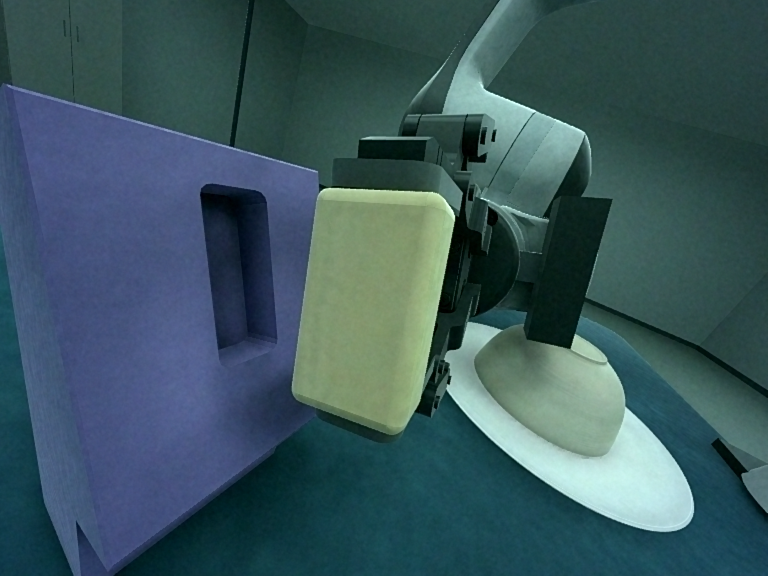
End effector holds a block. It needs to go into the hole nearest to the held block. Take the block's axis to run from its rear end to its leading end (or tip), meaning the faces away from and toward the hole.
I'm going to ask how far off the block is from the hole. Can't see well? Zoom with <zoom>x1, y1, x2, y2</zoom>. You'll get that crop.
<zoom>130, 50, 520, 440</zoom>
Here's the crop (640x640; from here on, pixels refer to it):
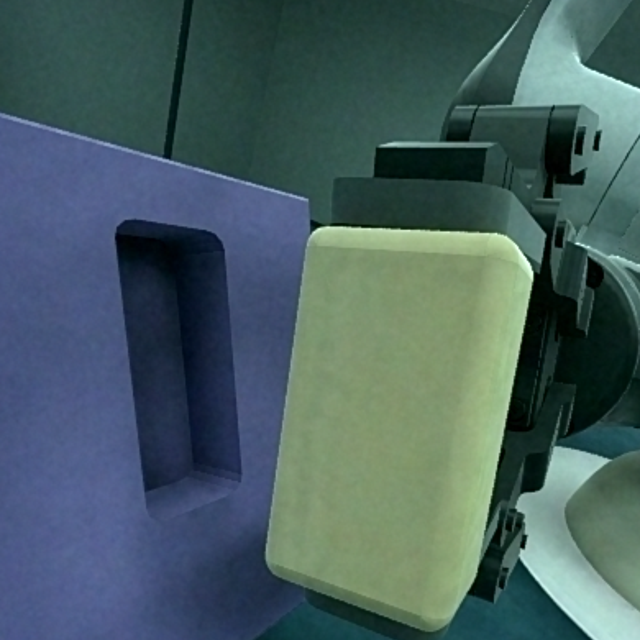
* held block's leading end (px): (312, 401)
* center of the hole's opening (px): (187, 372)
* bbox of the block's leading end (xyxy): [254, 221, 363, 573]
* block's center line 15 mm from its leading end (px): (417, 427)
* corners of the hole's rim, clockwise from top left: (112, 215), (223, 232), (243, 489), (148, 527)
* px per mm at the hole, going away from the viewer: 5.8
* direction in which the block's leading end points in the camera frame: [-0.91, -0.20, 0.35]
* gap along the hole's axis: 26.8 mm
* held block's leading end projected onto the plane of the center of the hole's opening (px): (189, 386)

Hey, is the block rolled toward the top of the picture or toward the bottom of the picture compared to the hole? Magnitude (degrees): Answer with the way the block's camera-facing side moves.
6.8 deg up

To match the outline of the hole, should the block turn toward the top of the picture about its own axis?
no

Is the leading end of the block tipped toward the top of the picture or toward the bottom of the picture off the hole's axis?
up

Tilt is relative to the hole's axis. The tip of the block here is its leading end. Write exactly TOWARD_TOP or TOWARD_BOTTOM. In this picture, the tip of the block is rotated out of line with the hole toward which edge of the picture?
TOWARD_TOP

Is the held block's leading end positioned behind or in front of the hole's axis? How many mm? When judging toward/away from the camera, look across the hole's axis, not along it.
0.6 mm behind

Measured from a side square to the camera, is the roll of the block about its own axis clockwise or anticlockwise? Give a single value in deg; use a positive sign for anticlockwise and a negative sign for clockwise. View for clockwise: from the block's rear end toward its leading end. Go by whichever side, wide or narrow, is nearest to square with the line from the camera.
+12.2

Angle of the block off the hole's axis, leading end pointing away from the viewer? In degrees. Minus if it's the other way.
-10.0

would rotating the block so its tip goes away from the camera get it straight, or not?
yes

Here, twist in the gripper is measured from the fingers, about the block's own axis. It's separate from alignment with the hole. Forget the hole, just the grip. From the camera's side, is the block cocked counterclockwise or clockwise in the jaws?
clockwise

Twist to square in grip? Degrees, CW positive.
-6.2°
